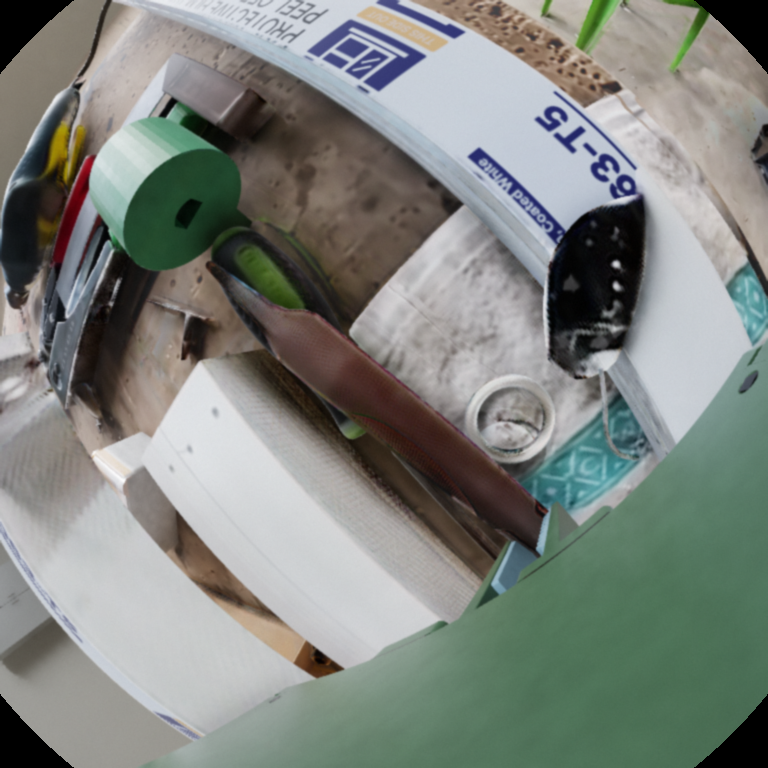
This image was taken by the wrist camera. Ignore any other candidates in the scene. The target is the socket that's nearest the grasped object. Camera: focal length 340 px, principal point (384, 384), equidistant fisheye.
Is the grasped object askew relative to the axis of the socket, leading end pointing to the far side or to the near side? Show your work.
If it were straight, the grasped object would be seen about 52° from end-on
It's seen about 59° from end-on
Its back end leans 59 - 52 = 7° to the far side, so its leading end points to the near side
So: near side
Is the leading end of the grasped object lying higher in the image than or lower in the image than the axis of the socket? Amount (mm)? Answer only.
lower, 8.3 mm
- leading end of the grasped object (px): (207, 263)
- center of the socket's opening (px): (186, 213)
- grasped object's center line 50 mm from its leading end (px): (301, 344)
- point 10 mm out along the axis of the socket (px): (197, 224)
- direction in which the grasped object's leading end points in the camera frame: [-0.76, -0.64, -0.08]
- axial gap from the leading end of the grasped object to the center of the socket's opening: 28.9 mm
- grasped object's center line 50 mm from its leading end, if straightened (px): (293, 347)
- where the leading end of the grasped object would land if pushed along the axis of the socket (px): (173, 228)
